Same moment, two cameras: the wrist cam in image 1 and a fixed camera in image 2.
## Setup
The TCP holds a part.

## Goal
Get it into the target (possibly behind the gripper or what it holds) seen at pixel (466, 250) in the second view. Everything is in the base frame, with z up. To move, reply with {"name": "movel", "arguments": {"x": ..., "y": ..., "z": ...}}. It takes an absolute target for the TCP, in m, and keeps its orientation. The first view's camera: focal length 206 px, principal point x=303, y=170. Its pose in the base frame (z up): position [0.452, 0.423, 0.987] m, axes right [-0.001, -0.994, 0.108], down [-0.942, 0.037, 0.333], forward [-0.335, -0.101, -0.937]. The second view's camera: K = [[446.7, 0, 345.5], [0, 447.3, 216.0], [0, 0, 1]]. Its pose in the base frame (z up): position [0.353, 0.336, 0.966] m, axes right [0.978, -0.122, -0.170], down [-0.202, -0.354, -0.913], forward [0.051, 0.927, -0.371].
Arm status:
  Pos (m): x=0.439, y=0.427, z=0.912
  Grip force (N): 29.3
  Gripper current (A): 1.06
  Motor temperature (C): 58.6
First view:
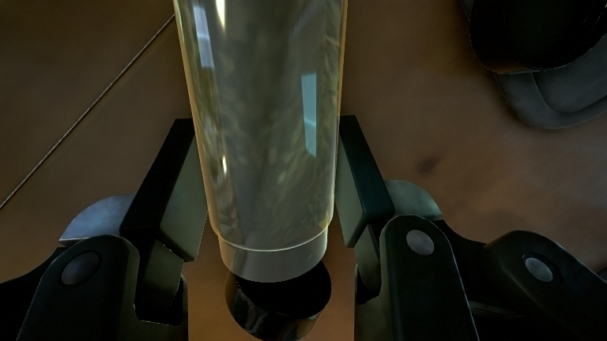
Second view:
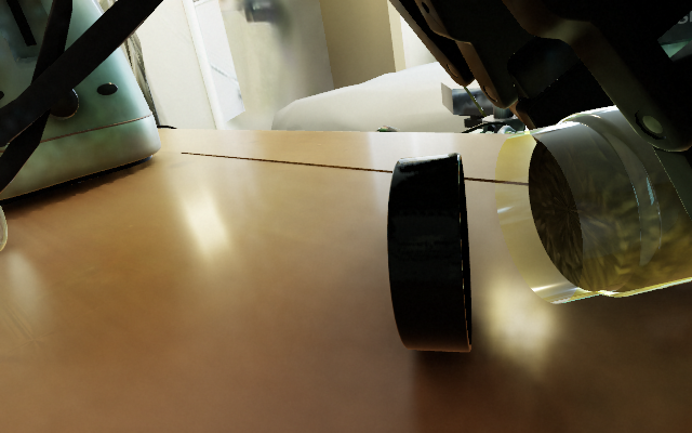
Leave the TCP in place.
{"name": "movel", "arguments": {"x": 0.439, "y": 0.427, "z": 0.912}}
